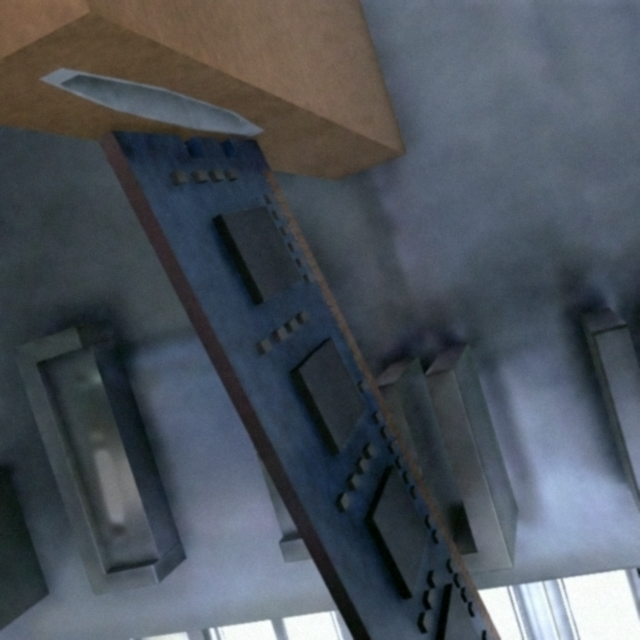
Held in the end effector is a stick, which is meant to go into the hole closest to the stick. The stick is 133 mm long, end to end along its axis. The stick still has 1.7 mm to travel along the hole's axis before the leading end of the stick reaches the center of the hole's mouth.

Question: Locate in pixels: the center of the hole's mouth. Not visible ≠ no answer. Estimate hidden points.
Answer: (182, 111)
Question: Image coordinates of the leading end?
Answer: (193, 139)
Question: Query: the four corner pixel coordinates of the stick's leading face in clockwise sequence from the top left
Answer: (96, 138), (110, 130), (256, 140), (246, 145)
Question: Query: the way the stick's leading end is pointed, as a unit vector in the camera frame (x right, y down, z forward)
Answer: [-0.44, -0.89, -0.08]
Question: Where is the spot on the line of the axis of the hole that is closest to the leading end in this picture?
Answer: (187, 129)
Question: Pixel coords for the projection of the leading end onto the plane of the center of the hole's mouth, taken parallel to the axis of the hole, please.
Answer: (188, 122)
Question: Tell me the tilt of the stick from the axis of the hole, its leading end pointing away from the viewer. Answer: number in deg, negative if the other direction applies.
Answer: -1
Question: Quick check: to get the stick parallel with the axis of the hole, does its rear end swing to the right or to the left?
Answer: left
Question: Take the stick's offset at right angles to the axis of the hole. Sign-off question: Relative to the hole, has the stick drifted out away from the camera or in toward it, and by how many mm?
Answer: Out away from the camera, 4 mm
